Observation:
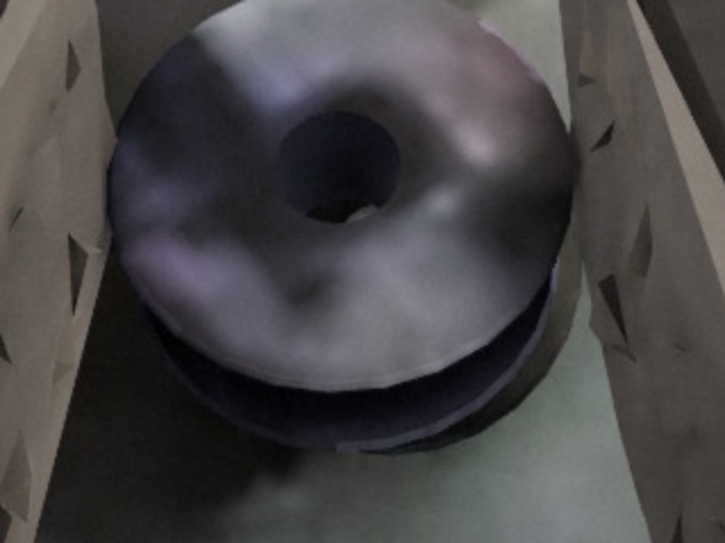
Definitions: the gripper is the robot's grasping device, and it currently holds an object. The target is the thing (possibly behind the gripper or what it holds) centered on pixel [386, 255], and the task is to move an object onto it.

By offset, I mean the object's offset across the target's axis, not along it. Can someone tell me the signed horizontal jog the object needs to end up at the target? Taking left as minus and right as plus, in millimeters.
+2.1 mm

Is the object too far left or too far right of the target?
left

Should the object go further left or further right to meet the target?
right

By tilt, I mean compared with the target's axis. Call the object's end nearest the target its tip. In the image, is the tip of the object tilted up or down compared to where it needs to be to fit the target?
down

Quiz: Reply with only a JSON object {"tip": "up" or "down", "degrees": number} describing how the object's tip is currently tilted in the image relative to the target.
{"tip": "down", "degrees": 18}
